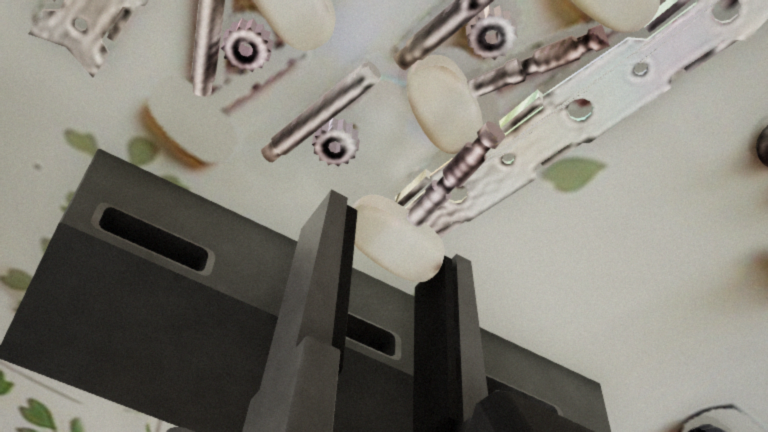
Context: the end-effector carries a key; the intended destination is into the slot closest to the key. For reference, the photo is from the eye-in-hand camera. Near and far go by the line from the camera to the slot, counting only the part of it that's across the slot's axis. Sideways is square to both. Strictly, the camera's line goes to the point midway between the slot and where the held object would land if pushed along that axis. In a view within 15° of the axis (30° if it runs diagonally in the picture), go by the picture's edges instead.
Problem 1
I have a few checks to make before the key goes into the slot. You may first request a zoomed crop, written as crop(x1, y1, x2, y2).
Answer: crop(220, 70, 540, 390)
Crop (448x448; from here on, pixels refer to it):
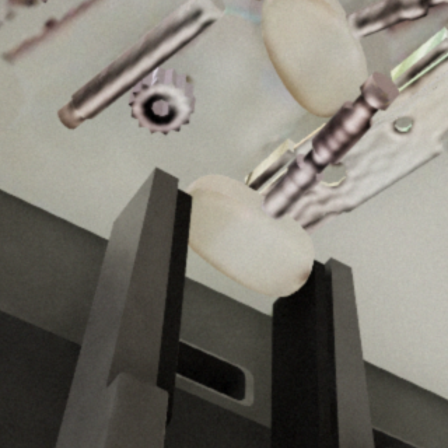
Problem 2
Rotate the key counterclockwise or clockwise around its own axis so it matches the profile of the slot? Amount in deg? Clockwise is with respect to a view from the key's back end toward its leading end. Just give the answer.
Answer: Counterclockwise, 12°
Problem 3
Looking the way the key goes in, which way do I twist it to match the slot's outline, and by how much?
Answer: Counterclockwise, 12°
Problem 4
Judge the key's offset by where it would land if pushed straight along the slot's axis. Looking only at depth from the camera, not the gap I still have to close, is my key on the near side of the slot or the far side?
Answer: It's on the near side.
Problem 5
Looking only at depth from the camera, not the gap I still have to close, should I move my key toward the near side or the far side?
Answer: Toward the far side.
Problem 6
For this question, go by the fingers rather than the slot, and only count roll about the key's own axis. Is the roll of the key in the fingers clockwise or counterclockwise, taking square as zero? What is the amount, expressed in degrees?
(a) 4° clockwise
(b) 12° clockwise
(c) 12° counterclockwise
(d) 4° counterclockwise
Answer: b
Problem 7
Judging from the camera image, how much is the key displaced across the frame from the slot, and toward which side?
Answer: 5.2 mm toward the left
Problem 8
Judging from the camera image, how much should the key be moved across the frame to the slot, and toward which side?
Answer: 5.2 mm toward the right
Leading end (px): (221, 263)
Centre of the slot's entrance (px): (183, 359)
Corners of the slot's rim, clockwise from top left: (121, 314), (245, 370), (245, 403), (117, 347)
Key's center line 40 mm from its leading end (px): (376, 91)
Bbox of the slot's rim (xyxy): [117, 314, 245, 403]
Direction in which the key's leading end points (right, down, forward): [-0.56, 0.64, 0.53]
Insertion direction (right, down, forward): [-0.52, 0.67, 0.53]
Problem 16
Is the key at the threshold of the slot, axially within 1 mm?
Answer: No
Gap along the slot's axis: 22.3 mm
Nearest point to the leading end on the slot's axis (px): (252, 276)
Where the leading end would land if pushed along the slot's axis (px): (153, 348)
